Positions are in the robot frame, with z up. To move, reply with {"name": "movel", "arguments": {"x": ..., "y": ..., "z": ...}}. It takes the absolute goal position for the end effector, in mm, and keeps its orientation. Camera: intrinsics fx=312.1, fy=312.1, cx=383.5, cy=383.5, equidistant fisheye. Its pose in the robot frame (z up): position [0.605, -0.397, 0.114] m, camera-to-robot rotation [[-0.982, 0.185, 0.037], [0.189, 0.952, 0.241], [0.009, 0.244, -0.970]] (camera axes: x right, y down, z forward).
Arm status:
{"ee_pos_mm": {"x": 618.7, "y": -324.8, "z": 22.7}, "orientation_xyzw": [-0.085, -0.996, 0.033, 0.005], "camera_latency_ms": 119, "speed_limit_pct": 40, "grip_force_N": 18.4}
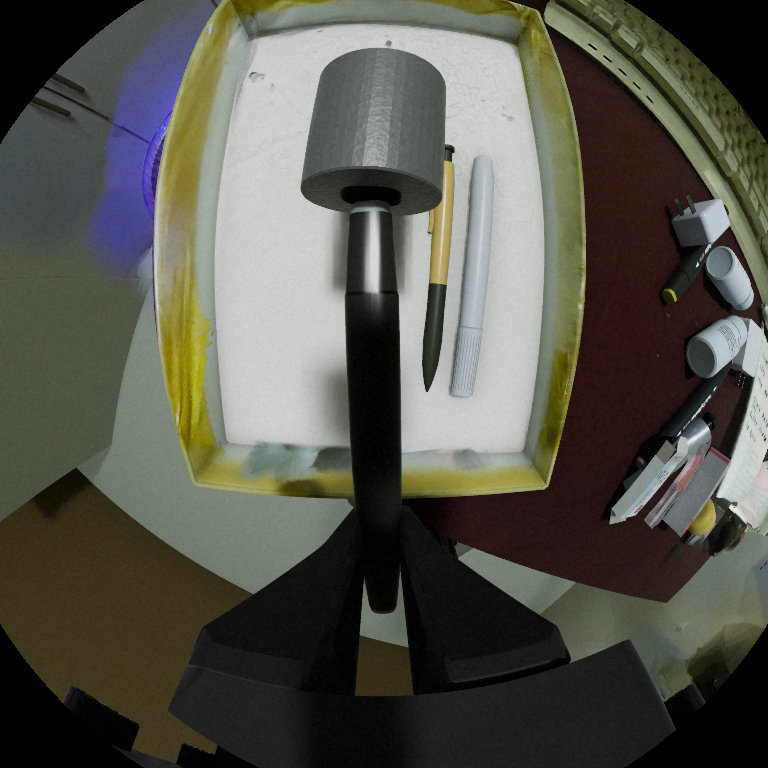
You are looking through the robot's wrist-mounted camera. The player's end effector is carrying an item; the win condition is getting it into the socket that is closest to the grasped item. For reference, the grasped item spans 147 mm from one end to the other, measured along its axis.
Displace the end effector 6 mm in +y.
{"name": "movel", "arguments": {"x": 618.7, "y": -318.8, "z": 22.7}}
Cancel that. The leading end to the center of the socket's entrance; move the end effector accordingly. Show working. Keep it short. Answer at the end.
Now at {"x": 618.7, "y": -324.8, "z": 22.7}
Move by {"x": -0.6, "y": -2.2, "z": 1.6}
x: 618.7 - 0.6 = 618.1
y: -324.8 - 2.2 = -327.0
z: 22.7 + 1.6 = 24.3
So: {"name": "movel", "arguments": {"x": 618.1, "y": -327.0, "z": 24.3}}
